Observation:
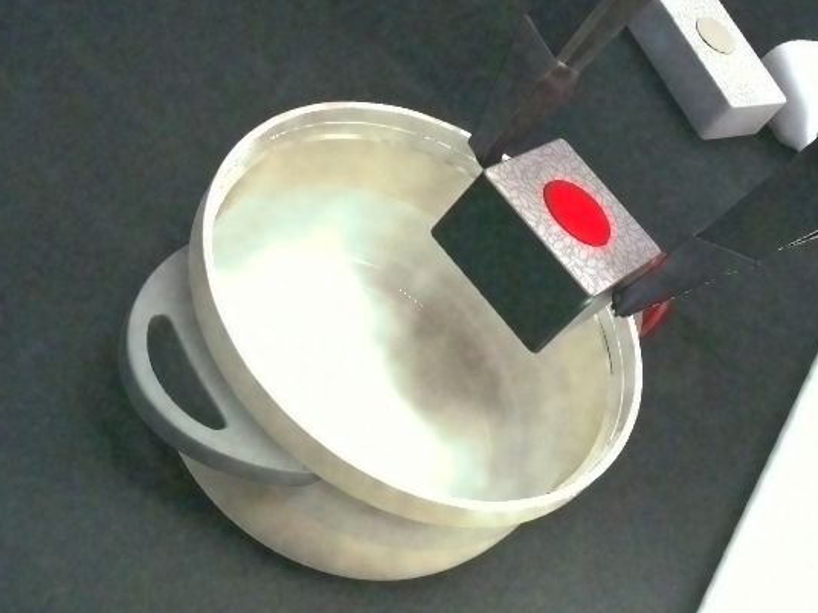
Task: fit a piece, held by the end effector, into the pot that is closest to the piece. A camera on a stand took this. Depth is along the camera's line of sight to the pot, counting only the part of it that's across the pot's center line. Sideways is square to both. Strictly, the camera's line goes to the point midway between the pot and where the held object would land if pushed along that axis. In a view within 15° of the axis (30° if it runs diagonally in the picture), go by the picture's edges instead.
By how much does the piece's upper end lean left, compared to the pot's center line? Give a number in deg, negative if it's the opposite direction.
-3
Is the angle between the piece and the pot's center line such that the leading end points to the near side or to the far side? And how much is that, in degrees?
8° to the near side
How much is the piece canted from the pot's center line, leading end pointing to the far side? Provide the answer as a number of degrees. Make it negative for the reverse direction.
-8
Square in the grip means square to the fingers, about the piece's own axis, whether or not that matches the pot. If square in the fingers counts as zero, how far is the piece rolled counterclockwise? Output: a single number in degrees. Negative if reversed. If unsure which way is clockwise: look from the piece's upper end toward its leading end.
-1
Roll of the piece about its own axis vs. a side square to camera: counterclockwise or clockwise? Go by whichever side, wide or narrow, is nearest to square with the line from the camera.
Clockwise
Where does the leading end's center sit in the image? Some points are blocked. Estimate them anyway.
[518, 272]
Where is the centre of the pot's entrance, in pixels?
[439, 289]
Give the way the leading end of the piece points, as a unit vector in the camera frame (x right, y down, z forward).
[-0.59, 0.57, 0.57]
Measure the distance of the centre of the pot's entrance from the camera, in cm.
31.7 cm
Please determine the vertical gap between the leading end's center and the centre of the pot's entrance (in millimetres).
16.1
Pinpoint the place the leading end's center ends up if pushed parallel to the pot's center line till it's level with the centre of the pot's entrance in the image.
[485, 310]
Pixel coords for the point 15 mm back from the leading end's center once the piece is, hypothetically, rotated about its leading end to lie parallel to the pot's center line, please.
[552, 234]
